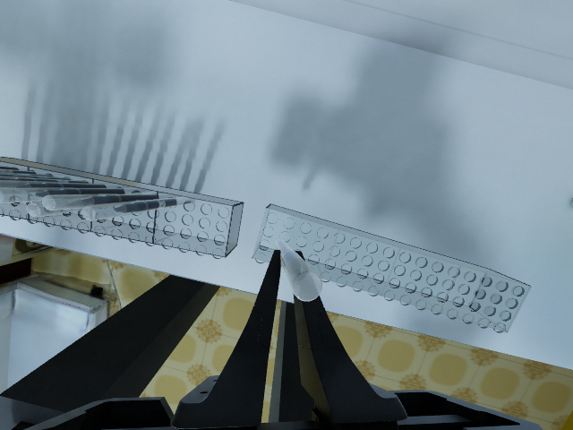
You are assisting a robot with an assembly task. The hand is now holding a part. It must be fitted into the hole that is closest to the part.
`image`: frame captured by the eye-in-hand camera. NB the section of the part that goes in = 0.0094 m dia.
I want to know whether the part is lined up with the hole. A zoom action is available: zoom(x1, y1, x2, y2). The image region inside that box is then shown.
zoom(230, 190, 330, 290)
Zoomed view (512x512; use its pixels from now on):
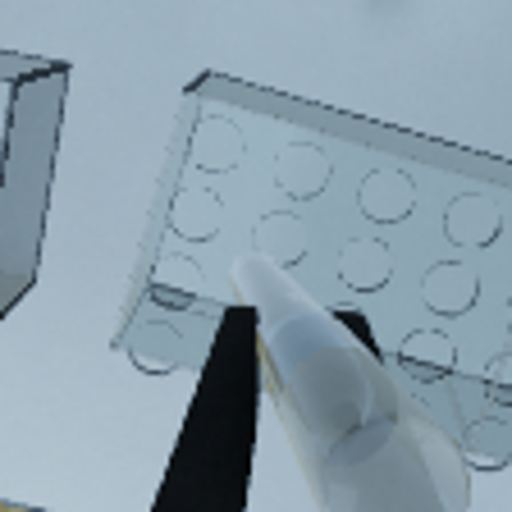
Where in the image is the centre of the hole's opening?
[280, 239]
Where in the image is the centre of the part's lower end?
[254, 275]
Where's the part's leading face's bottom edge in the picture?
[254, 300]
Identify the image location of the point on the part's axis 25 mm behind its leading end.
[263, 290]
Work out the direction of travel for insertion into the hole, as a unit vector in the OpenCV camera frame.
[0.04, -0.14, 0.99]
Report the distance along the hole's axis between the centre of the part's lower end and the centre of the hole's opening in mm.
Hard to tell when looking along the axis: roughly 3 to 25 mm. A side view would help.
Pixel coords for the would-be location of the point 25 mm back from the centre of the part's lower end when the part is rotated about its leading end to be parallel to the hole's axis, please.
[243, 317]
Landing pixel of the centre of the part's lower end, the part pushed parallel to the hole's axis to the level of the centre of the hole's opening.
[260, 250]
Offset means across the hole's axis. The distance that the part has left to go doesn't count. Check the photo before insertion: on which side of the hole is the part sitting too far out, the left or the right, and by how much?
The left, 4 mm
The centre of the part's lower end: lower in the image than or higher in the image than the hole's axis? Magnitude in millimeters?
2 mm lower
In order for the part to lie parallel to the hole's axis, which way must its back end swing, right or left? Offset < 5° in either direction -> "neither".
left
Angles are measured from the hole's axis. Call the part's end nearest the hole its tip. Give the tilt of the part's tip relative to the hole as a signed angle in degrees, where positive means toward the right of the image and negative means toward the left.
-8°
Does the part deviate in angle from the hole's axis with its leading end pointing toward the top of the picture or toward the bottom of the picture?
down
